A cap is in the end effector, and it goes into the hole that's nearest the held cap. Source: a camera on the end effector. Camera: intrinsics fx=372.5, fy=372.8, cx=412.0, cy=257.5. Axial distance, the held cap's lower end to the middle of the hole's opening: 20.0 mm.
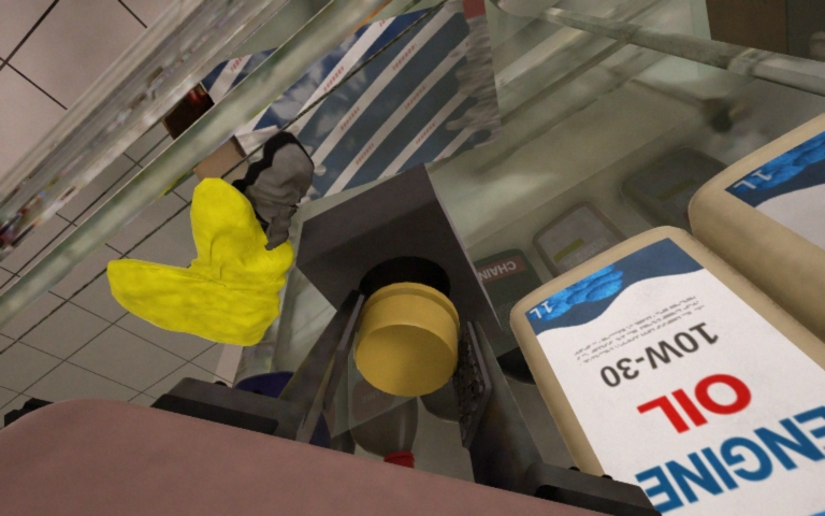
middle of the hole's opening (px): (404, 293)
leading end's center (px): (409, 323)
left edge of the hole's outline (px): (357, 301)
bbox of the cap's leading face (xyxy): [361, 282, 459, 359]
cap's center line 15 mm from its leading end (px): (406, 346)
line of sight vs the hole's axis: 44 degrees
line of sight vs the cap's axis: 40 degrees
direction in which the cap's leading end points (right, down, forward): [0.08, -0.49, 0.87]
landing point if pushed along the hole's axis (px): (404, 293)
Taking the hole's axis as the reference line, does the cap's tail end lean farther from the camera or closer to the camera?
closer
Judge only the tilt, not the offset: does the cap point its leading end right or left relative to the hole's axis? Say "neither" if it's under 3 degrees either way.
right
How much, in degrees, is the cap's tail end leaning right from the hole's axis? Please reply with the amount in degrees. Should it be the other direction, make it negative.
-11
